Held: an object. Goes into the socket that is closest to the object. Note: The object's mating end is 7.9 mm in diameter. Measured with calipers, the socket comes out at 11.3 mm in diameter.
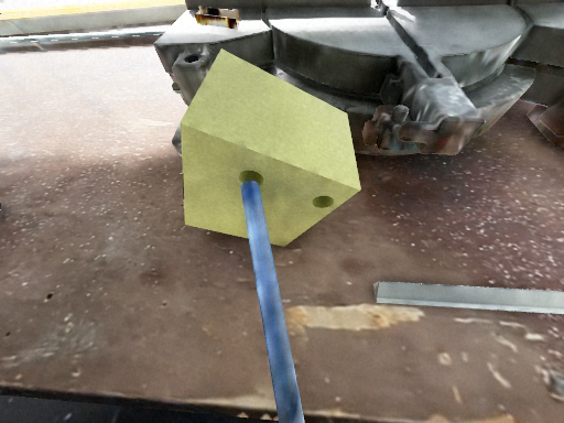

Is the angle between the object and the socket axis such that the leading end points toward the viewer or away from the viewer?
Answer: Toward

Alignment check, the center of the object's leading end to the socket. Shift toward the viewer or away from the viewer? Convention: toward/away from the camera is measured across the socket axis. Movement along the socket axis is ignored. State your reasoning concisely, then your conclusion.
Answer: Leading end at x=249, y=183, socket at x=251, y=179
Gap along the axis ≈ 4.7 mm
Pushed straight in, it lands at x=250, y=175
Its miss has a component of 3.7 px toward the viewer
Scale that way ≈ 1.44 px/mm
Offset = 3.7 / 1.44 = 2.6 mm
Answer: Away
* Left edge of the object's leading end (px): x=239, y=184
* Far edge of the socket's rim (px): x=249, y=186
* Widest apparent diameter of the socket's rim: 25 px
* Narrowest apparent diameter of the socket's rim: 16 px
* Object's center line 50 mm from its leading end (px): x=271, y=309
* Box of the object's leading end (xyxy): [239, 179, 258, 187]
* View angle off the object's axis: 65°
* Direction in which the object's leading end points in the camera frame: [-0.20, -0.94, 0.26]
